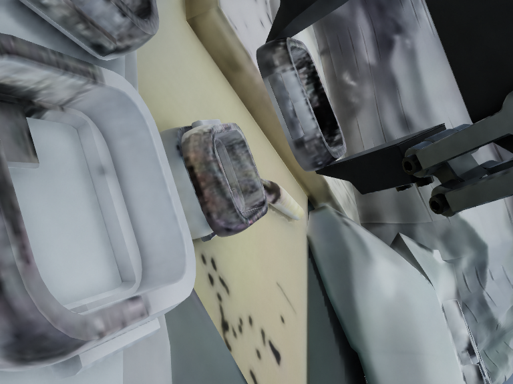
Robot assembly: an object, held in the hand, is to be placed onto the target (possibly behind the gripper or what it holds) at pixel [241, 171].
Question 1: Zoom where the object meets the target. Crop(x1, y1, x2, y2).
crop(130, 0, 410, 280)
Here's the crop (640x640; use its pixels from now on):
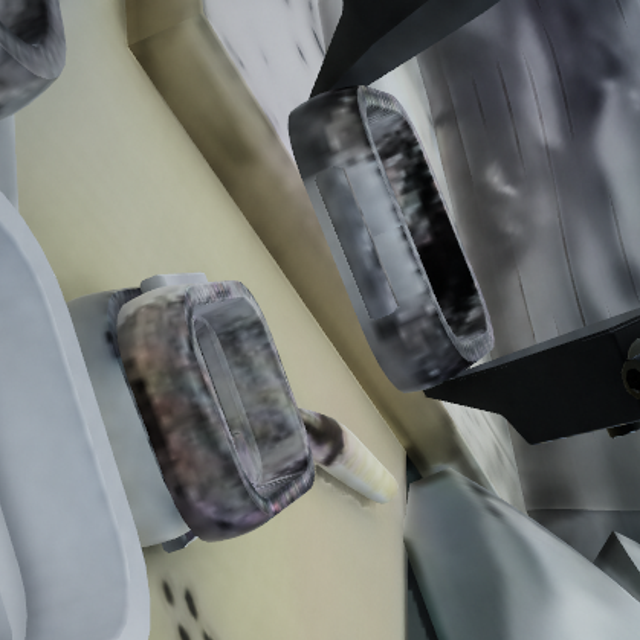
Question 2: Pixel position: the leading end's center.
x=366, y=250
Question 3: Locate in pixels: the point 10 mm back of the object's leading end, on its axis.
x=421, y=226
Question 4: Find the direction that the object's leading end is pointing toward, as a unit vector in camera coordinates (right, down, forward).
[-0.88, 0.34, 0.34]
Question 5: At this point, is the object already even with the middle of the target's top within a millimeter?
No
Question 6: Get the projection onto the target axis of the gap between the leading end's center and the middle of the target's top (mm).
26.6
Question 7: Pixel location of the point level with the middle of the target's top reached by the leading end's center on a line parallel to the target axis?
x=224, y=304
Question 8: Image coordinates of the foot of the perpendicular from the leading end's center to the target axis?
x=398, y=340
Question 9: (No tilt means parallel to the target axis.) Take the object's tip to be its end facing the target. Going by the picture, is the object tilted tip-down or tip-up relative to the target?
tip-down
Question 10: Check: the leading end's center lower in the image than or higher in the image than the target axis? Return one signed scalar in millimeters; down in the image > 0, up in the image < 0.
-16.0
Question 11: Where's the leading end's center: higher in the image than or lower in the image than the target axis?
Higher
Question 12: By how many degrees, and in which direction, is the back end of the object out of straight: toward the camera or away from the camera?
4°, toward the camera
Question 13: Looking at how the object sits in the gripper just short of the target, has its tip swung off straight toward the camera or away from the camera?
Its tip has swung 4° away from the camera.
